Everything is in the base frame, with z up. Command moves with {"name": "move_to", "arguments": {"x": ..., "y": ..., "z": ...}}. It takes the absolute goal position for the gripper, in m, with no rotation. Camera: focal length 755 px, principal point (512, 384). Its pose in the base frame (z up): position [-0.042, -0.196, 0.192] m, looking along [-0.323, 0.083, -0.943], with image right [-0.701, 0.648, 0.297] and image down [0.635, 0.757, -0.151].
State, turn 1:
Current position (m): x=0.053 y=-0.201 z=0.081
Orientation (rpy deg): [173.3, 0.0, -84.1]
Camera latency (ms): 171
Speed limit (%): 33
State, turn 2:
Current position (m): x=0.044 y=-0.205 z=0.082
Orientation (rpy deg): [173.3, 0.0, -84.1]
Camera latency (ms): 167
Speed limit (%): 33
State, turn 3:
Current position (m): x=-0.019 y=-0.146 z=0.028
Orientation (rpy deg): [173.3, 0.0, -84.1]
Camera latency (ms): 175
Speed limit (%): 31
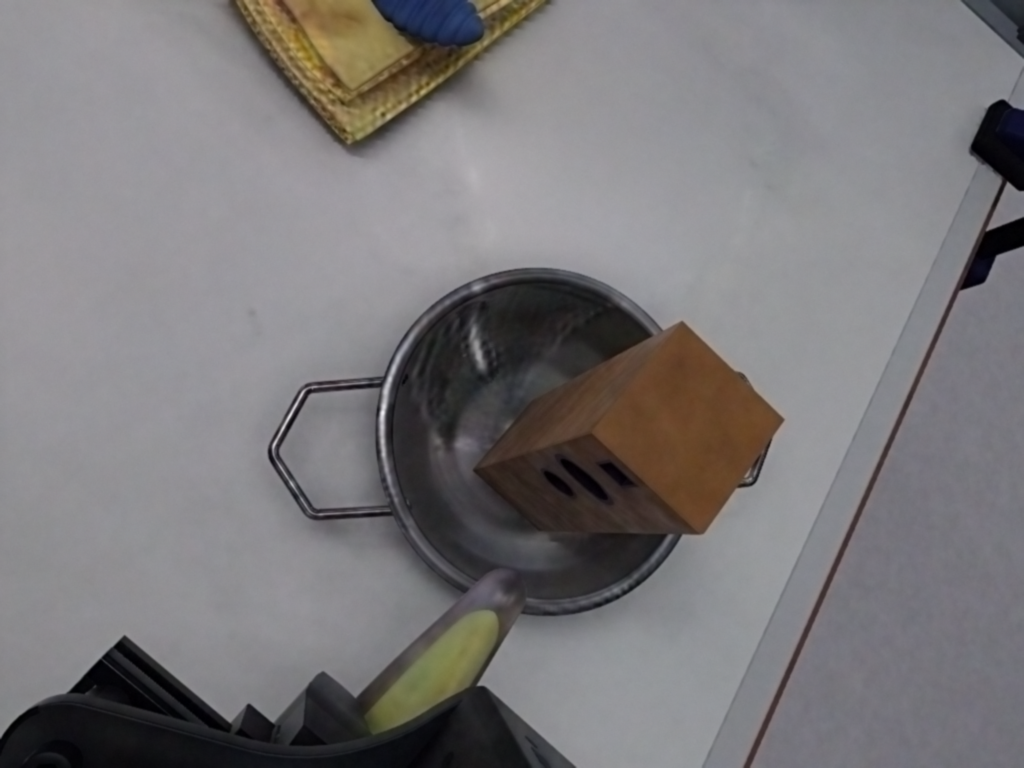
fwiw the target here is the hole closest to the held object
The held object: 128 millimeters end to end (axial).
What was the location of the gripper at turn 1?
x=0.053 y=-0.201 z=0.081
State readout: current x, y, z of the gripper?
x=-0.019 y=-0.146 z=0.028
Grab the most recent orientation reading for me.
[173.3, 0.0, -84.1]
